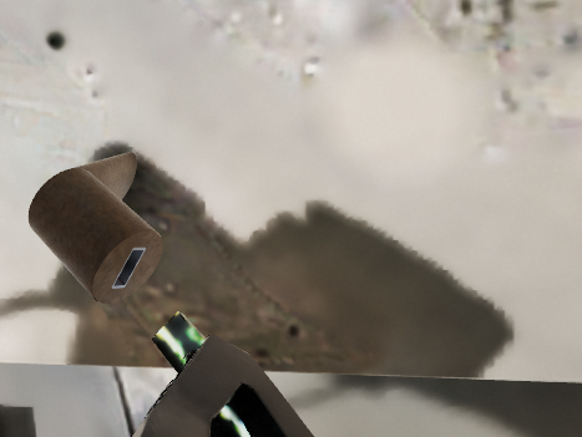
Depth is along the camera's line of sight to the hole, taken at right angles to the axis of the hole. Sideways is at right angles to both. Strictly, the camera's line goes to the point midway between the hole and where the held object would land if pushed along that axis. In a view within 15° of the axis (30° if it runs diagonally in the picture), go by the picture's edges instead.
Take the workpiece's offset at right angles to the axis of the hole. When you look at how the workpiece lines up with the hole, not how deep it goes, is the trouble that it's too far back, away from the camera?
Yes
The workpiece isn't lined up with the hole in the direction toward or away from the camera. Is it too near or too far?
Too far
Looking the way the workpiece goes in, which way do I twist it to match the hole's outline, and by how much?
Counterclockwise, 20°
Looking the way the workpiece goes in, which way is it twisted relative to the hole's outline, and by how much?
Clockwise, 20°
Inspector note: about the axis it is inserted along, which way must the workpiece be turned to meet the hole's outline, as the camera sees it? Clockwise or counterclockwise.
counterclockwise
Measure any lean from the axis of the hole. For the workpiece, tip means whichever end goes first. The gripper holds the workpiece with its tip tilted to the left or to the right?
The tip is tilted to the right.
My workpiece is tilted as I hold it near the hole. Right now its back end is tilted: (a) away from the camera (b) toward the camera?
a
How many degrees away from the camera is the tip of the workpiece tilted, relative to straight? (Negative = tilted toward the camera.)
-6°
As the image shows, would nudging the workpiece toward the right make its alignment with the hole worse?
No
